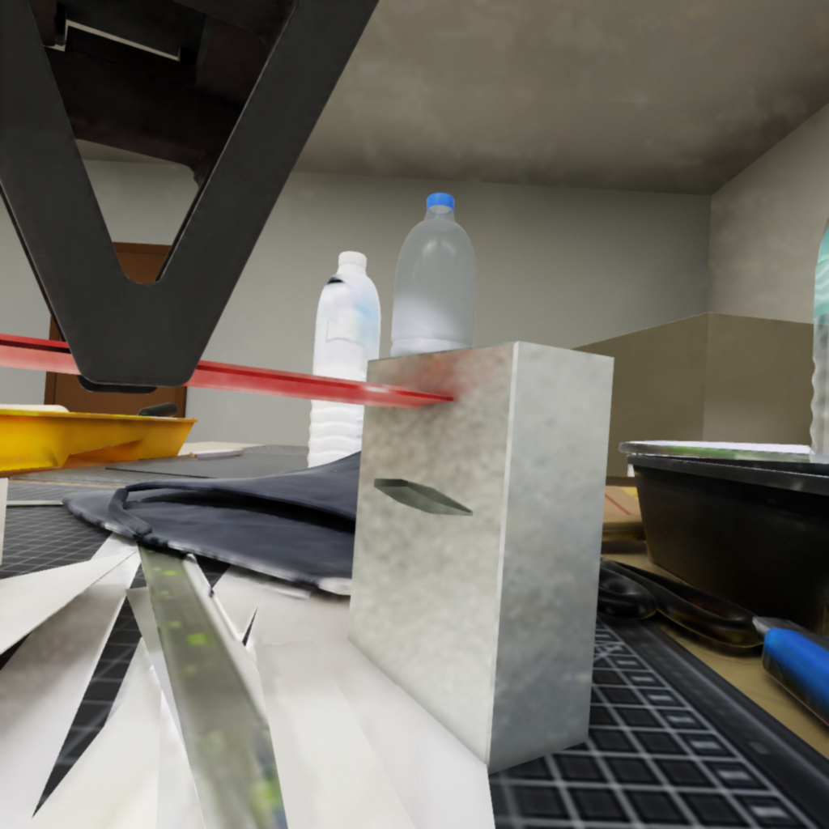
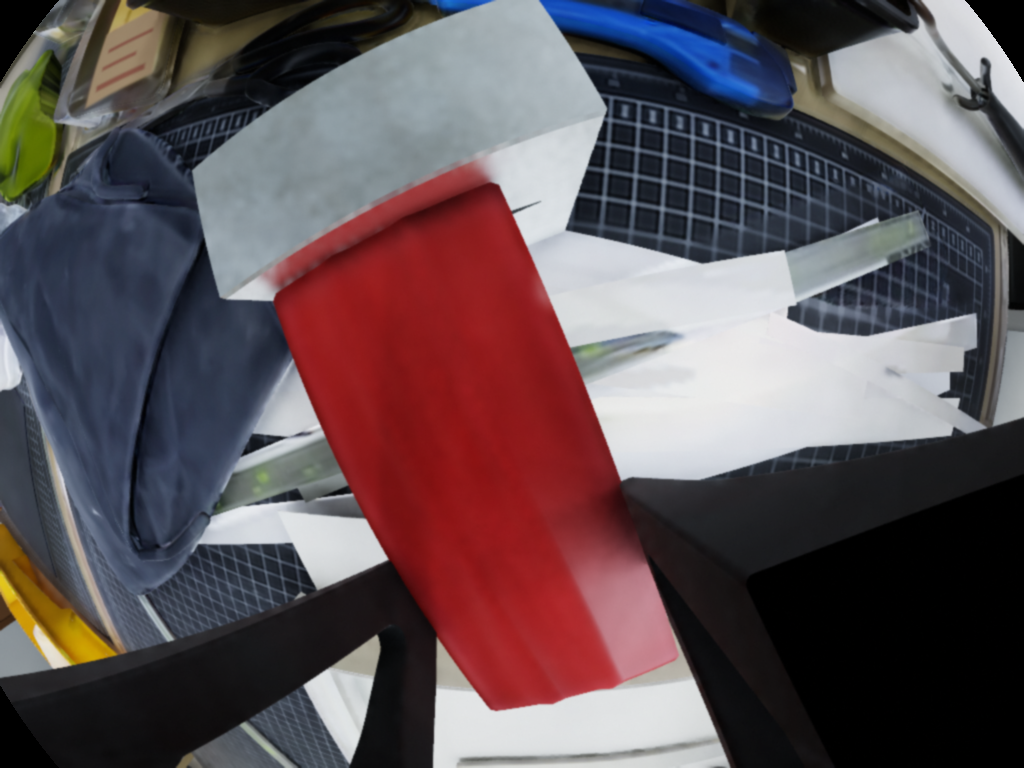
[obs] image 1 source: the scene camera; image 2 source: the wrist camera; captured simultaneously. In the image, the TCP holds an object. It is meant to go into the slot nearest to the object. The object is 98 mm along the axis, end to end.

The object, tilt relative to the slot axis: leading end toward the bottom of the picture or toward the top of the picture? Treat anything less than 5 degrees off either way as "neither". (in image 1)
neither
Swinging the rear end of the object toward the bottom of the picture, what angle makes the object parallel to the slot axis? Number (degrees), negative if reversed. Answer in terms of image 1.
1
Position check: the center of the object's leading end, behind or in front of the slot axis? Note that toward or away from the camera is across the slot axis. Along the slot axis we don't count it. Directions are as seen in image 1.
Behind
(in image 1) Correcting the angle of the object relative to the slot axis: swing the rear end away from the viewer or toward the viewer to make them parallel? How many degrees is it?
Away, 1 degree
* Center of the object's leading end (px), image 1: [405, 399]
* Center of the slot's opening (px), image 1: [416, 495]
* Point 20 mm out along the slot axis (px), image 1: [336, 496]
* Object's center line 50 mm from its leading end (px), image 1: [189, 373]
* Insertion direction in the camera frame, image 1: [0.86, 0.06, 0.51]
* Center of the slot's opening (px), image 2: [444, 241]
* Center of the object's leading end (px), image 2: [374, 237]
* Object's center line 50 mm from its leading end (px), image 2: [493, 515]
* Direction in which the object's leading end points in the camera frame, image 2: [-0.39, -0.92, -0.10]
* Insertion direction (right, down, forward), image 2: [-0.38, -0.92, -0.12]
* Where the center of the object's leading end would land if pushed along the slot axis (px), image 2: [373, 235]
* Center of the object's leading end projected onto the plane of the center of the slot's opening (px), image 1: [407, 399]
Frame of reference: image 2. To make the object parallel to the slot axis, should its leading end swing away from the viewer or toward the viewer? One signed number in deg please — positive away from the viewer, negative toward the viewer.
-1
